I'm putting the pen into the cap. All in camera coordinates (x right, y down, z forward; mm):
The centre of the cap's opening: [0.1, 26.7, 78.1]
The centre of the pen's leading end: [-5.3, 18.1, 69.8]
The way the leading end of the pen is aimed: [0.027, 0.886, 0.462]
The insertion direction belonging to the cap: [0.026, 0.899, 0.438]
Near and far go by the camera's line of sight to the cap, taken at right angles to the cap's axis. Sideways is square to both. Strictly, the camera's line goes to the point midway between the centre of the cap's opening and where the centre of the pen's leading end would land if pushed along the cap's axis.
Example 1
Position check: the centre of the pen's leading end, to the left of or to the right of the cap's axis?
left
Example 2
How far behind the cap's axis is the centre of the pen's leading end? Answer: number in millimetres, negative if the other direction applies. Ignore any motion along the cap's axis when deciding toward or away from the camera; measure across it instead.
-3.4
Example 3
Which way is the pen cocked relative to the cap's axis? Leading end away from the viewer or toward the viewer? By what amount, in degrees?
away, 1.6 deg
